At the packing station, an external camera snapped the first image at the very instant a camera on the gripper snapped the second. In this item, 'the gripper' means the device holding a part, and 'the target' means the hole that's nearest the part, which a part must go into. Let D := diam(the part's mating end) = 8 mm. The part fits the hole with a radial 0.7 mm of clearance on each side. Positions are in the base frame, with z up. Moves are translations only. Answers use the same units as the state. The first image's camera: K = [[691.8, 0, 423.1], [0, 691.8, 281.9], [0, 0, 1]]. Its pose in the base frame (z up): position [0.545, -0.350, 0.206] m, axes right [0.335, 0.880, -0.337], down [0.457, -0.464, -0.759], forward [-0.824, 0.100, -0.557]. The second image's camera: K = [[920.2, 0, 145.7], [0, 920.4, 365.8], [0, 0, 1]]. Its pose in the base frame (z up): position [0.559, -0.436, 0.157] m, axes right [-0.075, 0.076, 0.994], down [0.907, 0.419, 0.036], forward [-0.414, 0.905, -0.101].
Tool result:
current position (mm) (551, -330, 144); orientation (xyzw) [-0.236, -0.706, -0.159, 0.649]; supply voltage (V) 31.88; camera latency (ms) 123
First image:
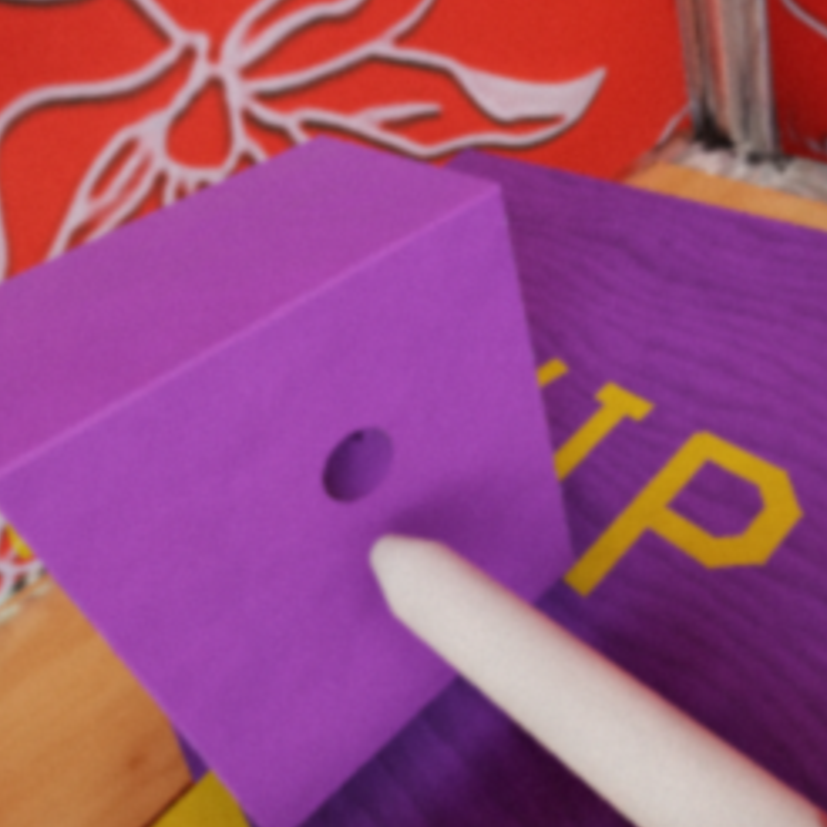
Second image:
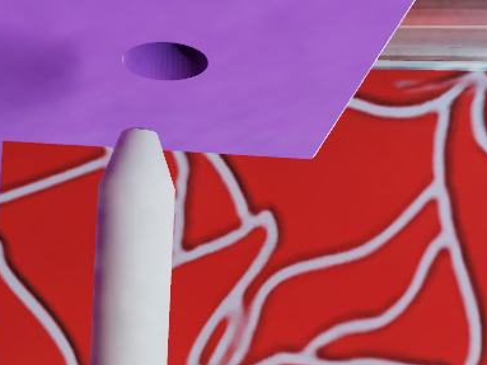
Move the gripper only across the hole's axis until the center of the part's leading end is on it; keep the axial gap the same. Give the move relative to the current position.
(-1, 4, 2)
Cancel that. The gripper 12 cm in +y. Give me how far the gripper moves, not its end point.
(0, 120, 0)
